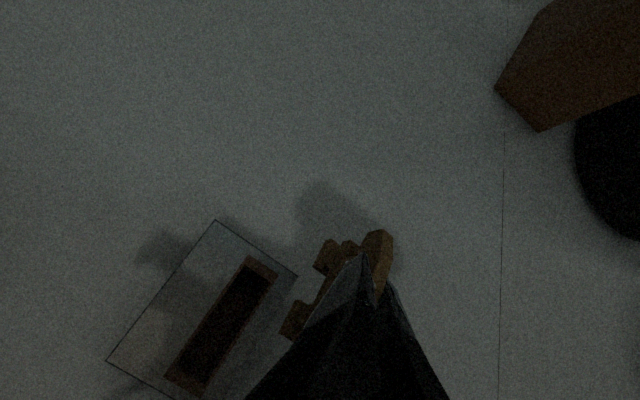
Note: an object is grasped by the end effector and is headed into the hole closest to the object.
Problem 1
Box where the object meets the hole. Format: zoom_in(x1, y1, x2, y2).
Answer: zoom_in(140, 30, 510, 400)
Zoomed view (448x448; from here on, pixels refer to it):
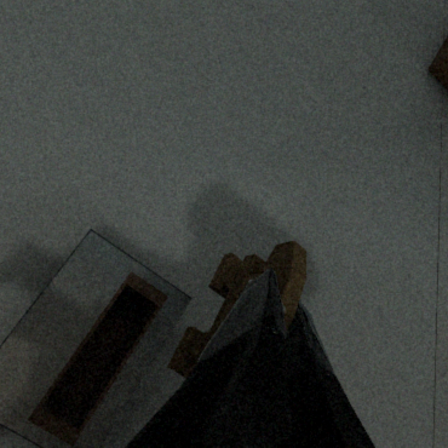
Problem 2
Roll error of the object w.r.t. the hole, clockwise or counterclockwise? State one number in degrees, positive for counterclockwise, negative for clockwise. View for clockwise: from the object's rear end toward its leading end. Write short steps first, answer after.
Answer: Across its leading end, its midline runs from [179, 374] to [235, 261]
Matched to the hole, that would run from [178, 373] to [236, 262]
So it's rolled about 1° counterclockwise
Answer: 1
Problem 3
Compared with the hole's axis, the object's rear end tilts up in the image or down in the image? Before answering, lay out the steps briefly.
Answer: Leading end at [209, 313]
30 mm back along its center line: [256, 313]
If it were straight, that would be at [241, 320]
The difference has a component of 6.2 px up in the image
At about 3.45 px/mm, that's 6.2 / 3.45 = 1.8 mm
Its rear end leans asin(1.8 / 30) = 3° that way, so its leading end points down in the image
Answer: Up
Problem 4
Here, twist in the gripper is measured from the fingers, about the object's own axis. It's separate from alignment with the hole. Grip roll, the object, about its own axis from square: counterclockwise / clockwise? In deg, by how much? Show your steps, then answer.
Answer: Across its leading end, its midline runs from [179, 374] to [235, 261]
Square in the fingers, that would run from [180, 375] to [234, 260]
So it's rolled about 1° clockwise
Answer: Clockwise, 1°
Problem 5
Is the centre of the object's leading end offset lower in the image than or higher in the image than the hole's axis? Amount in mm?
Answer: Higher, 14.6 mm
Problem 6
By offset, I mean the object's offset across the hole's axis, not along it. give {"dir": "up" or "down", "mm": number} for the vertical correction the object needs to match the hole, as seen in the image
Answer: {"dir": "down", "mm": 14.6}
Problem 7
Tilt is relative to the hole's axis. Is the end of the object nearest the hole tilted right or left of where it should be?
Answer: left
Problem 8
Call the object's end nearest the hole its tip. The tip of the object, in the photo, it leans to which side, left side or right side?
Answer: left
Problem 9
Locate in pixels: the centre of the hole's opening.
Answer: [103, 353]
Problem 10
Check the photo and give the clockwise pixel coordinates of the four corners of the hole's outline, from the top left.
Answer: [126, 284], [158, 305], [78, 429], [41, 408]
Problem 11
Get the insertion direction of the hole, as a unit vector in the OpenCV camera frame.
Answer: [-0.34, 0.19, 0.92]
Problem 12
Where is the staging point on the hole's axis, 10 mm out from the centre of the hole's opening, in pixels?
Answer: [105, 357]
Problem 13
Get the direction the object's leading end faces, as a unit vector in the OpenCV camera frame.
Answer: [-0.50, 0.23, 0.83]
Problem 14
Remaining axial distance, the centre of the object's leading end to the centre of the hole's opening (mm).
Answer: Can't tell exactly when looking along the axis: probably 8 to 25 mm. A side view would help.
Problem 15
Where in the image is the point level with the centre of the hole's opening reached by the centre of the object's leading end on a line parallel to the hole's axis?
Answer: [195, 310]
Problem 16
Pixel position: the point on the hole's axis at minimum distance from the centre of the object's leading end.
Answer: [107, 361]
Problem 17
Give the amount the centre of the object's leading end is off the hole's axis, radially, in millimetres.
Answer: 38.3 mm
